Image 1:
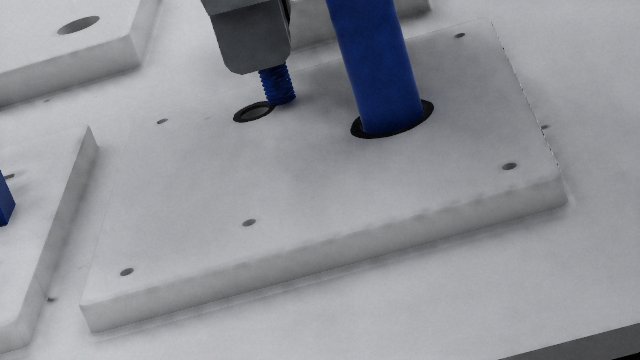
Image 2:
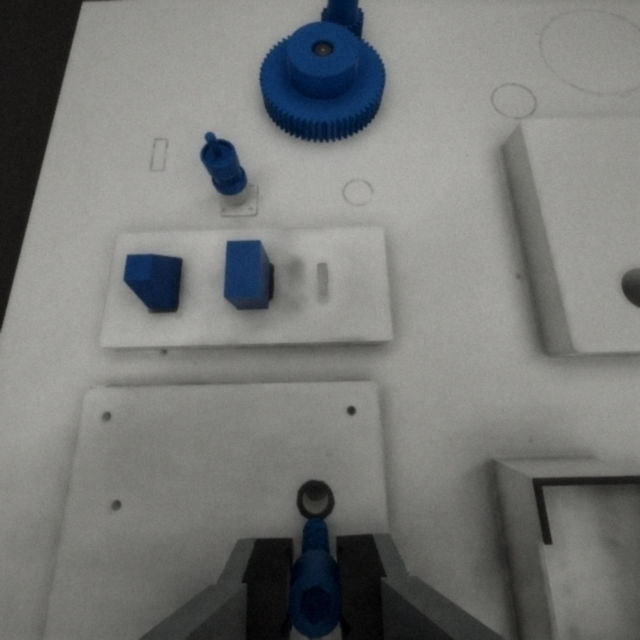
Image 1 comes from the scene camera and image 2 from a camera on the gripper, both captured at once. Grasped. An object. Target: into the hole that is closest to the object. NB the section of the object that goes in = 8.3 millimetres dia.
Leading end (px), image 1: [281, 100]
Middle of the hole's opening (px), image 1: [254, 111]
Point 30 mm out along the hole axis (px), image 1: [220, 13]
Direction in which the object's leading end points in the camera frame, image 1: [0.28, 0.88, 0.39]
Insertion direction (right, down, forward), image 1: [0.29, 0.86, 0.41]
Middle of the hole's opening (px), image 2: [315, 500]
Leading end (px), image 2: [315, 530]
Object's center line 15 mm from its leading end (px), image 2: [315, 562]
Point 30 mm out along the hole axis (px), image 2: [311, 561]
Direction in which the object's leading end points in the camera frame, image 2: [-0.01, 0.21, 0.98]
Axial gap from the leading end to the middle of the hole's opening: 0.1 cm
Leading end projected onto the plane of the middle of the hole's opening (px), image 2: [315, 528]
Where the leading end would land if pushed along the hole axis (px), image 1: [283, 103]
